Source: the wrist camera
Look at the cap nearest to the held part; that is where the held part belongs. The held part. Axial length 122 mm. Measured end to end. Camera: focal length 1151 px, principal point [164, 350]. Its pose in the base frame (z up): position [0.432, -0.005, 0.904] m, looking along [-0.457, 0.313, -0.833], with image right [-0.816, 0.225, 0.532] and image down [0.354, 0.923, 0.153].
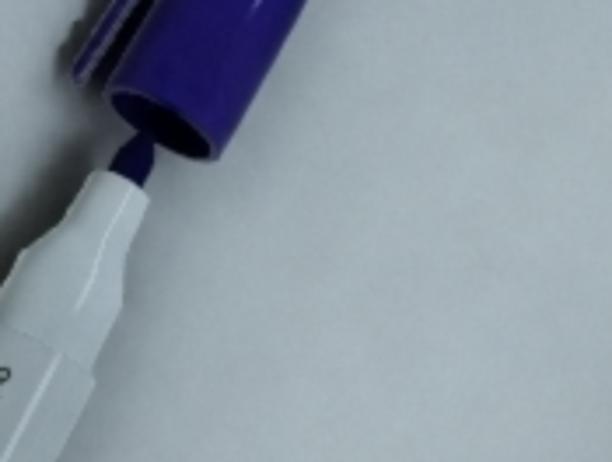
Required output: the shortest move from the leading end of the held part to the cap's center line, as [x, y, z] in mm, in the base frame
[-1.0, 1.2, -1.5]

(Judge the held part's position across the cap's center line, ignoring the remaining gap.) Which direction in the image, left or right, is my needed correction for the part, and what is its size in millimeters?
Right, 0.8 mm

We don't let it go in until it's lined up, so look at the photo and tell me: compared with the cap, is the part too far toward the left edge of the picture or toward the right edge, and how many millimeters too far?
Toward the left edge, 0.8 mm

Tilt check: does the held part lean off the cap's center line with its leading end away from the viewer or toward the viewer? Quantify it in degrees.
4.5° away

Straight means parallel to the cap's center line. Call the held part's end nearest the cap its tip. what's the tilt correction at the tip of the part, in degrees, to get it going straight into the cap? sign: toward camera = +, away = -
+4.5°

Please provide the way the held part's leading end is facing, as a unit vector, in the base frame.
[-0.77, -0.64, -0.08]

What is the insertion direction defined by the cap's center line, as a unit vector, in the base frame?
[-0.77, -0.64, 0.00]

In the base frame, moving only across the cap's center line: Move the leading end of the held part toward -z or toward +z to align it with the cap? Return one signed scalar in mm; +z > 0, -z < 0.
-1.5

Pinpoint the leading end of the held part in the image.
[149, 132]

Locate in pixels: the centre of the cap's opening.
[161, 126]

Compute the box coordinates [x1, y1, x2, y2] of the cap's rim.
[111, 91, 210, 158]

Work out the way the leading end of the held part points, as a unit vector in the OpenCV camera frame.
[0.44, -0.87, 0.22]

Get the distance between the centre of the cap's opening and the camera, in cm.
13.5 cm

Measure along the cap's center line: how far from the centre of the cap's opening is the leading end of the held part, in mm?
2.0 mm

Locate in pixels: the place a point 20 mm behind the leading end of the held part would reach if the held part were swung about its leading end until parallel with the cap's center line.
[62, 283]

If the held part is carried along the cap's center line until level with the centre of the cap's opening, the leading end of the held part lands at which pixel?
[158, 117]
